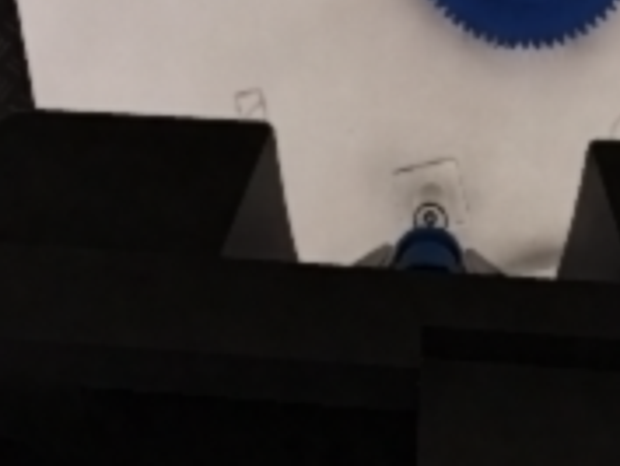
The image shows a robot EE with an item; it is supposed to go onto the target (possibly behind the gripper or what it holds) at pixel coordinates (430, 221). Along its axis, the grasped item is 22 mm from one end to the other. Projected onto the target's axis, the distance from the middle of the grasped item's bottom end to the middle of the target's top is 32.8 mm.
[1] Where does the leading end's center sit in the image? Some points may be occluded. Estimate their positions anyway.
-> (428, 261)
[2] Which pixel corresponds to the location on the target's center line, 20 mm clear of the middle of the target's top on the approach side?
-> (429, 255)
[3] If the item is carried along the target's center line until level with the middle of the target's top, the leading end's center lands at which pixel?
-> (430, 204)
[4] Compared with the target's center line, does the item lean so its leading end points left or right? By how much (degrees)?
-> Can't tell exactly from this view: probably between 7° left and 30° right. I'd look again from closer, or from another side.
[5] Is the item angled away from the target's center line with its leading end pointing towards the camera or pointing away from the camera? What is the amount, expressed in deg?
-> Hard to tell from this view: probably between 24° towards and 13° away. I'd look again from closer, or from another side.
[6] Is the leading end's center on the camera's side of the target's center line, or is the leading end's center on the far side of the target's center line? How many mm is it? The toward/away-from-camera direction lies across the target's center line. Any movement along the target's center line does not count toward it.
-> Camera's side, 4 mm
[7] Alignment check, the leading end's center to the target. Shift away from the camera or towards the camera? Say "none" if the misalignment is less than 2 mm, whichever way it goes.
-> Away
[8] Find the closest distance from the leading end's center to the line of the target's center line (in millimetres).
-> 4 mm
